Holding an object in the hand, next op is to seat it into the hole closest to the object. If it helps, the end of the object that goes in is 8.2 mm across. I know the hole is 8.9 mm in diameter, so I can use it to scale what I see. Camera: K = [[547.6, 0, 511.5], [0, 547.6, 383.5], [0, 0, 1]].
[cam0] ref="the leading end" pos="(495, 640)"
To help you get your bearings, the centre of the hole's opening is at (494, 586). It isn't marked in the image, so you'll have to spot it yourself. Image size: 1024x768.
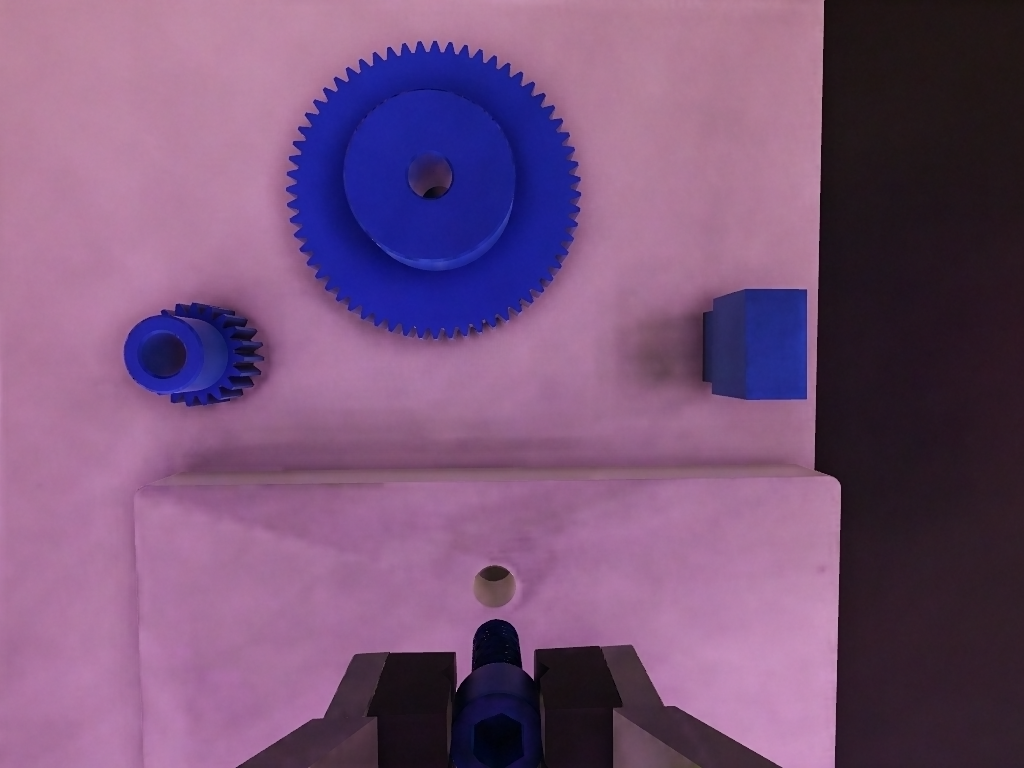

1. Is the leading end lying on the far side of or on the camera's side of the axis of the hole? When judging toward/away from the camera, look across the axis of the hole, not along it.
Far side
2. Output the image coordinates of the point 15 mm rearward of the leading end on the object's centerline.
(496, 688)
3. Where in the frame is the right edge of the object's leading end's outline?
(519, 639)
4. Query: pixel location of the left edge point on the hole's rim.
(473, 587)
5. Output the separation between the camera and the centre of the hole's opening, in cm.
12.5 cm
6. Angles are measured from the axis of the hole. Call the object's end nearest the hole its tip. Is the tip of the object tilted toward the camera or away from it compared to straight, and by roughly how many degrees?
Away from the camera, 2°
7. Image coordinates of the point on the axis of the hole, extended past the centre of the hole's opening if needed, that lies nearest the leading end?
(495, 631)
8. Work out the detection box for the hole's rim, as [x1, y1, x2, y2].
[473, 566, 515, 606]
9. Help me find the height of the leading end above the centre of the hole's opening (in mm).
19.2
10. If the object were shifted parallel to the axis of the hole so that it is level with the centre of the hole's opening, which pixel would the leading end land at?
(495, 594)
